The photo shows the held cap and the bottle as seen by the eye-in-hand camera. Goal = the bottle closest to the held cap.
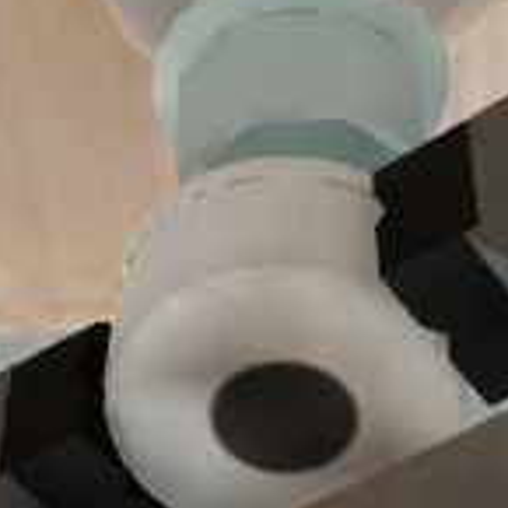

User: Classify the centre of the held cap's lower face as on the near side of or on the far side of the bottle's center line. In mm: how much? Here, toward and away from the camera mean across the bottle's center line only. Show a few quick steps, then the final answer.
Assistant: Leading end at (288, 295), bottle at (304, 200)
Gap along the axis ≈ 14.7 mm
Pushed straight on, it lands at (286, 181)
Its miss has a component of 19.3 px to the near side
Scale that way ≈ 7.04 px/mm
Offset = 19.3 / 7.04 = 2.7 mm
Answer: 2.7 mm to the near side

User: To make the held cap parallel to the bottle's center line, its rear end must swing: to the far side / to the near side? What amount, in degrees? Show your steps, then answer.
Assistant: Leading end at (288, 295)
10 mm back along its center line: (286, 364)
If it were straight, that would be at (290, 380)
The difference has a component of 14.3 px to the near side
At about 6.94 px/mm, that's 14.3 / 6.94 = 2.1 mm
Its rear end leans asin(2.1 / 10) = 12° that way, so its leading end points to the far side
Answer: 12 degrees to the far side
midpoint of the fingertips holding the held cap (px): (281, 280)
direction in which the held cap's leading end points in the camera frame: [0.04, -0.63, 0.78]
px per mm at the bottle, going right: 10.1
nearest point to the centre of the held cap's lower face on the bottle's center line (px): (307, 314)
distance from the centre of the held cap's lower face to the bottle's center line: 3.2 mm
